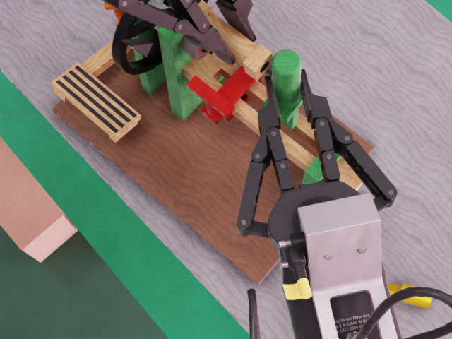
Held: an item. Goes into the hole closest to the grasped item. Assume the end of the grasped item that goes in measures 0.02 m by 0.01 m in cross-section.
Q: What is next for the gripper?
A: Swing the item's rear end 4° to the near side, pivoting on its bottom. Turn it 6° clockwise, as seen from its rear end. Move the item 2.6 mm left and 2.3 mm to the near side. Then guide it straight in.
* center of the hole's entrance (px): (282, 123)
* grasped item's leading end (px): (285, 119)
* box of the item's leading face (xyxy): [272, 109, 298, 130]
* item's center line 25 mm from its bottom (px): (285, 107)
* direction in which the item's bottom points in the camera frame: [0.06, 0.37, 0.93]
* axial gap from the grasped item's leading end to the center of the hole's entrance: 3.3 mm
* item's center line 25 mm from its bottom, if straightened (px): (286, 109)
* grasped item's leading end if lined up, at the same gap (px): (282, 122)
